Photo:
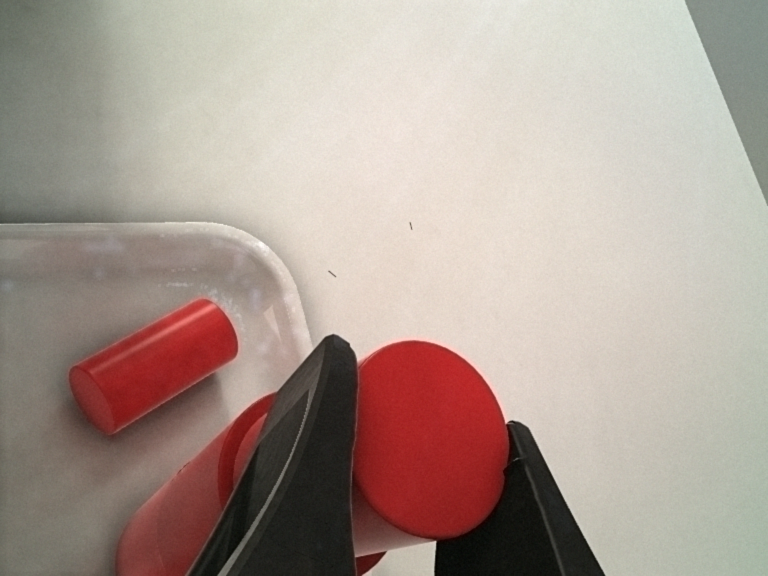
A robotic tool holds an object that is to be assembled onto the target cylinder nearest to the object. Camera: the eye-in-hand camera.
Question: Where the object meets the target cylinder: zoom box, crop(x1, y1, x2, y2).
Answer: crop(50, 126, 500, 576)
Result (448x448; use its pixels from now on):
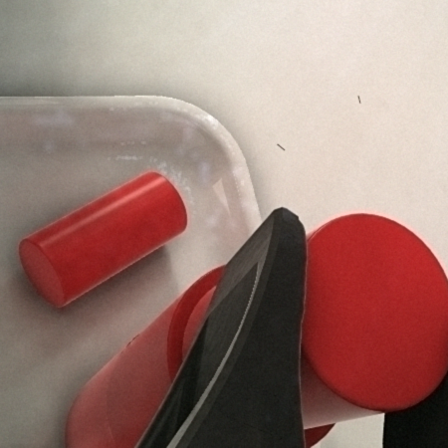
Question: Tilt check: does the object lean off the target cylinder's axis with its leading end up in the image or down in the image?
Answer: Up
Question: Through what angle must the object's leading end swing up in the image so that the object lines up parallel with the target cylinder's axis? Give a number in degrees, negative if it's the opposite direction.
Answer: -5
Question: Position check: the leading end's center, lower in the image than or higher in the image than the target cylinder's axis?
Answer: Lower
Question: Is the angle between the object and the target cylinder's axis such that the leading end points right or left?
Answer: Left
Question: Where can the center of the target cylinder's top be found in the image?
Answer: (264, 354)
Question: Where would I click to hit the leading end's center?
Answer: (256, 354)
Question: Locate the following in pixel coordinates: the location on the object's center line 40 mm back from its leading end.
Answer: (352, 318)
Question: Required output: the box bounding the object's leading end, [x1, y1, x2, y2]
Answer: [181, 275, 325, 436]
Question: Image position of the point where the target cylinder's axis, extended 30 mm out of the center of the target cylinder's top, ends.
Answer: (327, 314)
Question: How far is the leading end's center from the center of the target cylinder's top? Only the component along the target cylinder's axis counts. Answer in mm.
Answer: 3 mm
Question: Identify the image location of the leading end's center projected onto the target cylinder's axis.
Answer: (269, 351)
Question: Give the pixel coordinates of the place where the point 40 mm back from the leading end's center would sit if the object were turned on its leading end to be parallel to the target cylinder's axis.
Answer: (344, 296)
